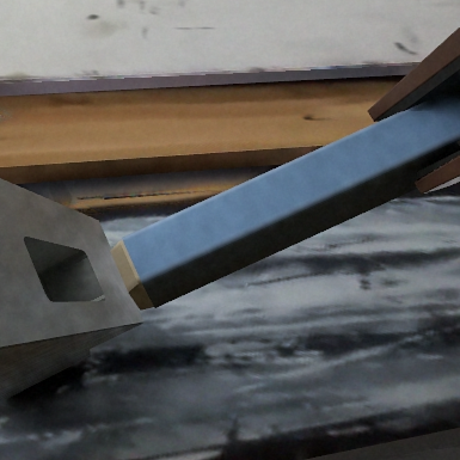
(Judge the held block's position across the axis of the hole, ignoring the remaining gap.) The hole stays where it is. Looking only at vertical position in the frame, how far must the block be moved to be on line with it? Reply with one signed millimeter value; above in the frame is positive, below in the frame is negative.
+11 mm

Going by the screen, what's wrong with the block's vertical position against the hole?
It's low

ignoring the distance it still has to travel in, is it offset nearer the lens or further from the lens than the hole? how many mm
further from the lens, 22 mm

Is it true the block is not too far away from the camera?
No

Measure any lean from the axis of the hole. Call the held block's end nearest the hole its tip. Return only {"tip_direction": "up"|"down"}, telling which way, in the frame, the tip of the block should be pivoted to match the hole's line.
{"tip_direction": "down"}

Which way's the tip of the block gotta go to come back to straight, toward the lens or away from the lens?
Away

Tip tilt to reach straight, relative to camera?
13.1° away from the camera.

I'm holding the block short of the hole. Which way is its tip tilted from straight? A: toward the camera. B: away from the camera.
A
